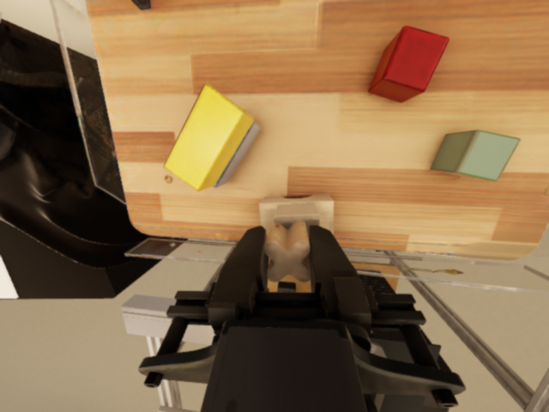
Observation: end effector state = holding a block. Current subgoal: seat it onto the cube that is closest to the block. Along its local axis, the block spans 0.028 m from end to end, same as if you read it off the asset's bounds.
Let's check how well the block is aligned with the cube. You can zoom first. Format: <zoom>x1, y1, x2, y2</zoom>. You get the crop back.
<zoom>210, 180, 340, 310</zoom>
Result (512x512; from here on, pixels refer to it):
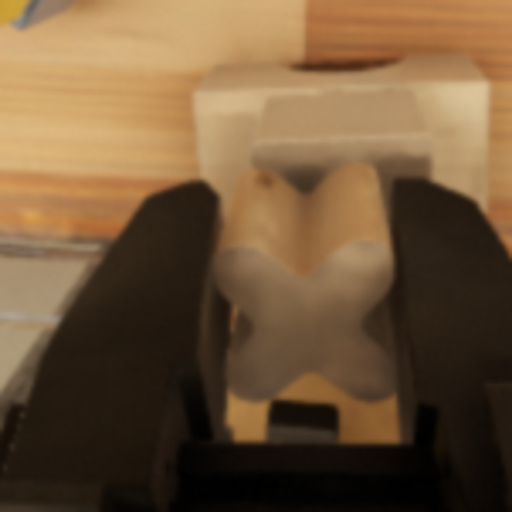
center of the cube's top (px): [343, 219]
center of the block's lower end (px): [309, 233]
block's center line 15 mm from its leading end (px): [308, 277]
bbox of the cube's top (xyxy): [248, 134, 436, 297]
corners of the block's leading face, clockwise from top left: [232, 169], [378, 161], [384, 295], [245, 299]
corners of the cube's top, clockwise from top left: [248, 141], [433, 134], [436, 295], [262, 297]
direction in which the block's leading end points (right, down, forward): [0.09, -0.27, 0.96]
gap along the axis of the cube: 2.5 mm
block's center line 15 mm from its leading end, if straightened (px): [305, 277]
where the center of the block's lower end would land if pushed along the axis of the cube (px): [310, 226]
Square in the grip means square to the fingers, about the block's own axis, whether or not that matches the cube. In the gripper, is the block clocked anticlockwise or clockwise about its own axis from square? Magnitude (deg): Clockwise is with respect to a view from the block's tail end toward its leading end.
2° anticlockwise
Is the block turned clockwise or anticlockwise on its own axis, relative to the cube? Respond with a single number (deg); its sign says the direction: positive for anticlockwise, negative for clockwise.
0
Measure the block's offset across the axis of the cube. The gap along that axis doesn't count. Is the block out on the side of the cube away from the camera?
Yes
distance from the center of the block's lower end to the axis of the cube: 6.0 mm
